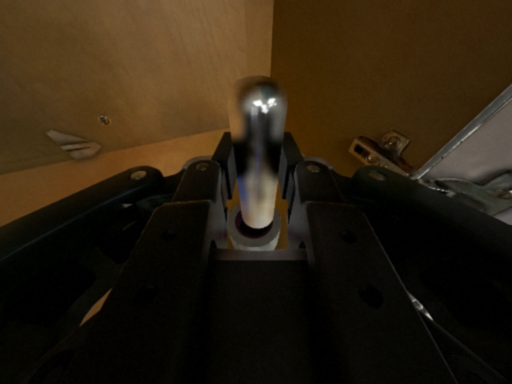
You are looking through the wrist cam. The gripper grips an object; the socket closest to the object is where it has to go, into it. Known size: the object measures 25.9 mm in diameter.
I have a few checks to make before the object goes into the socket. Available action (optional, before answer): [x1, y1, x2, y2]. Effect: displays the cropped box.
[190, 90, 360, 260]
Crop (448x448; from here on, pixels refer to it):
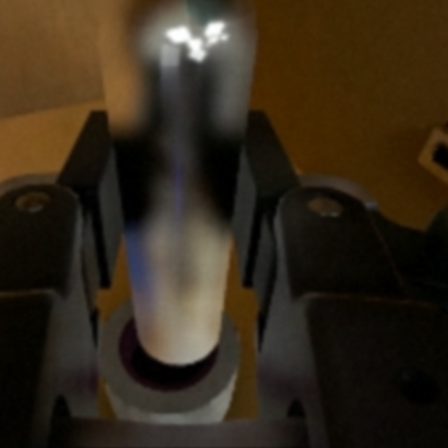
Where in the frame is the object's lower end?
(178, 330)
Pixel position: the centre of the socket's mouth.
(168, 343)
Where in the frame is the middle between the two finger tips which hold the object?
(177, 154)
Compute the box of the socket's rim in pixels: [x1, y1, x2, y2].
[125, 308, 211, 384]
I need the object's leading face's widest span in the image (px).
81 px
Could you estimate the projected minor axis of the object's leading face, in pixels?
68 px
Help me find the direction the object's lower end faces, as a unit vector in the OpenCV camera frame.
[0.01, 0.69, 0.73]
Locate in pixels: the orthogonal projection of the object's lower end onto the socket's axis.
(167, 319)
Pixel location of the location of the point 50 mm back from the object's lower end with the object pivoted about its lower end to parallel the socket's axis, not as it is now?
(176, 213)
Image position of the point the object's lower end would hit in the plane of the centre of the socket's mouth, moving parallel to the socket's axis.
(178, 354)
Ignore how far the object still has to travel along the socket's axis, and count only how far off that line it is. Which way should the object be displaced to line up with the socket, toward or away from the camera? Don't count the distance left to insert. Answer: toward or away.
away
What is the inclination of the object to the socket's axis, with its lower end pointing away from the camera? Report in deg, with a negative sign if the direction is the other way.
-3.7
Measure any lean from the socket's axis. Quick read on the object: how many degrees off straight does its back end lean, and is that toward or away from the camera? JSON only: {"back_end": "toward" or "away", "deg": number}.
{"back_end": "away", "deg": 3.7}
